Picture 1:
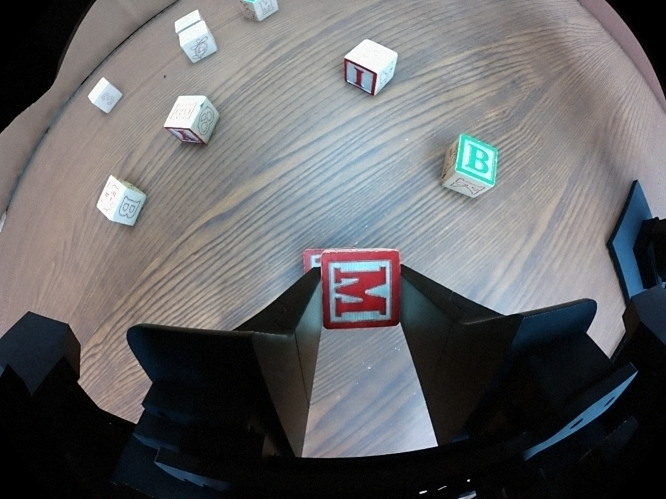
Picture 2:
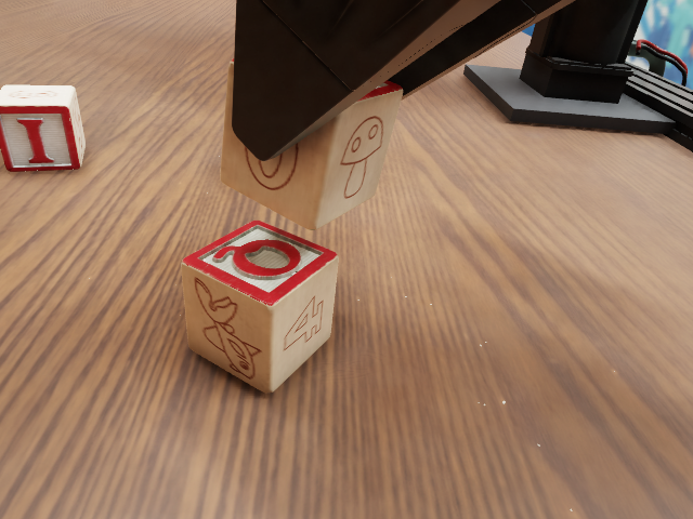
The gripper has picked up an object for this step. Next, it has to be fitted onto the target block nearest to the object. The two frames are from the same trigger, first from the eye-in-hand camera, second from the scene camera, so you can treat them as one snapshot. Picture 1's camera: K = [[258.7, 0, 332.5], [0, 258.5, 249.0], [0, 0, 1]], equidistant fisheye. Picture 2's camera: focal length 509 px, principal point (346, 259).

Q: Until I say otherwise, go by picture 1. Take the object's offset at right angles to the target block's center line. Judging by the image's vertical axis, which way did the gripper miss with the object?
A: Down
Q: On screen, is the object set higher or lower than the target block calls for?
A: lower
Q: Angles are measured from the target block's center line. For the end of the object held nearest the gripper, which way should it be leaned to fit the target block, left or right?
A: left
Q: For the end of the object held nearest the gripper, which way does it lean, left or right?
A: right
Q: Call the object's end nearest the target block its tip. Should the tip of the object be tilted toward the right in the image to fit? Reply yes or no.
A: yes
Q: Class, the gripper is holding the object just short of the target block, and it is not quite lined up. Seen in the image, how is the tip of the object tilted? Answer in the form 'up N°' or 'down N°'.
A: up 6.3°
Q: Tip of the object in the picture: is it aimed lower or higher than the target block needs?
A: higher
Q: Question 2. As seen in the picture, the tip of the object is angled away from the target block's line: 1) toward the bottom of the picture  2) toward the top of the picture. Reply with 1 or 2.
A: 2
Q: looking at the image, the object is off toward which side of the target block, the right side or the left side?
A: the right side
